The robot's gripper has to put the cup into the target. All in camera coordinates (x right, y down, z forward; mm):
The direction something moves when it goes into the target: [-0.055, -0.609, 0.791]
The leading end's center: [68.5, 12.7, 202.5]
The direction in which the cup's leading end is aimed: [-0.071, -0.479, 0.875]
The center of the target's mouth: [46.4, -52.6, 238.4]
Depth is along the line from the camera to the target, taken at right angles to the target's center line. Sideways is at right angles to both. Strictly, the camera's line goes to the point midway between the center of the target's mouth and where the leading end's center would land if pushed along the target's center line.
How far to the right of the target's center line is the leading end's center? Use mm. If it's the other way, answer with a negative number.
1.2

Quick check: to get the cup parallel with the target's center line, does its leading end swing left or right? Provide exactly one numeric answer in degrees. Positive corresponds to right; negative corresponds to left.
5

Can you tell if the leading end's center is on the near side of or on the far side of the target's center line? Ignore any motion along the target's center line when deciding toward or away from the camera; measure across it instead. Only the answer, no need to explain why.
Far side

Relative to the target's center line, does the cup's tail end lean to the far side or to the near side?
Near side
